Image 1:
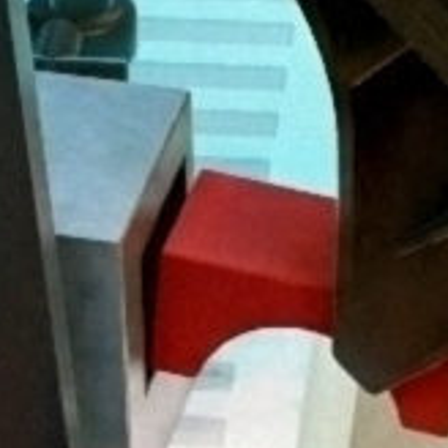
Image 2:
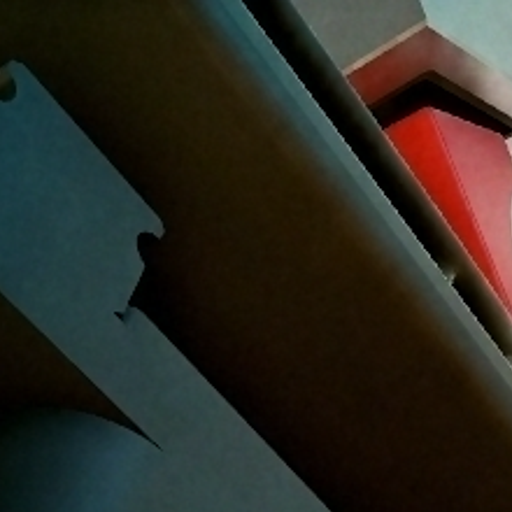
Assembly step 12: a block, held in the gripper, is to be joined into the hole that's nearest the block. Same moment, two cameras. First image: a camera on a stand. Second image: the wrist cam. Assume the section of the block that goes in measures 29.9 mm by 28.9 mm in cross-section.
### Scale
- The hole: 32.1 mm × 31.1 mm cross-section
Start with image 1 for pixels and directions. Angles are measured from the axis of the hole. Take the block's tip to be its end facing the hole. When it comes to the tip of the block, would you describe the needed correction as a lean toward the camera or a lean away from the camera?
Away

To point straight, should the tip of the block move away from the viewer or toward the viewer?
away

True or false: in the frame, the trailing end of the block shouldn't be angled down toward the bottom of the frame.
True

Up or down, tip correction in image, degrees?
Down 5°

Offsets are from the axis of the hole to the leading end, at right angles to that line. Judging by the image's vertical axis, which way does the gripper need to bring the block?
Down

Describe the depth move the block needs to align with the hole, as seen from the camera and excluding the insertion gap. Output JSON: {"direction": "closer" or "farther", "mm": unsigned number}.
{"direction": "farther", "mm": 1.1}

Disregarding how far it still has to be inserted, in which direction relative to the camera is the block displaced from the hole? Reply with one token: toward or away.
toward

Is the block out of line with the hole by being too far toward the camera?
Yes
